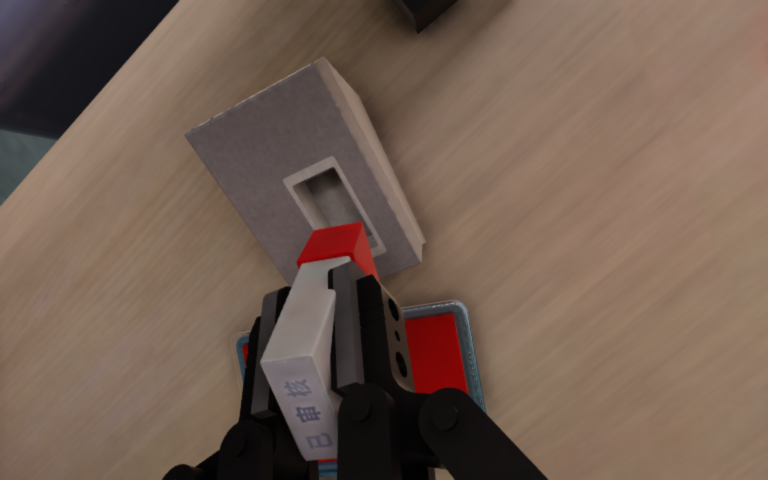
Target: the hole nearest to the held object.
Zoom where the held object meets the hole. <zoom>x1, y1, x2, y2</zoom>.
<zoom>140, 110, 510, 480</zoom>
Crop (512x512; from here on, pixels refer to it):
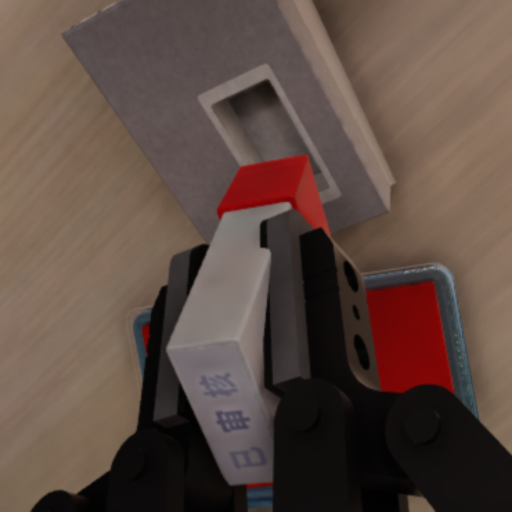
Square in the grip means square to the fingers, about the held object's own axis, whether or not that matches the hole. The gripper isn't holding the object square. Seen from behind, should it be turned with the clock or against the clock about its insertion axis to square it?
It should be turned against the clock.
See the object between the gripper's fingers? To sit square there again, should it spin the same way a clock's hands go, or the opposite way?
It should spin the opposite way to a clock's hands, by 12°.
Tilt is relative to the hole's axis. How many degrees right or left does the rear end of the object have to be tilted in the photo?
2° right.
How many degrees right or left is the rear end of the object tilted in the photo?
2° left.
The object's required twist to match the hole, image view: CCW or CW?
CCW
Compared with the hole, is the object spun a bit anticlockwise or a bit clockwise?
clockwise
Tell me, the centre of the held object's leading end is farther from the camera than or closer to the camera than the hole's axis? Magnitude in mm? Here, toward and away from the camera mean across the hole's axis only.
Farther, 1.6 mm
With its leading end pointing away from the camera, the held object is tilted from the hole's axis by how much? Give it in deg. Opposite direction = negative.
+2
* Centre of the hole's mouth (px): (271, 147)
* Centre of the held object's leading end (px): (292, 224)
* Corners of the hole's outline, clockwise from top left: (209, 105), (268, 78), (330, 187), (275, 210)
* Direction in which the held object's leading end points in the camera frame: [0.10, -0.45, 0.89]
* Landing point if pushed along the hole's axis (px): (308, 164)
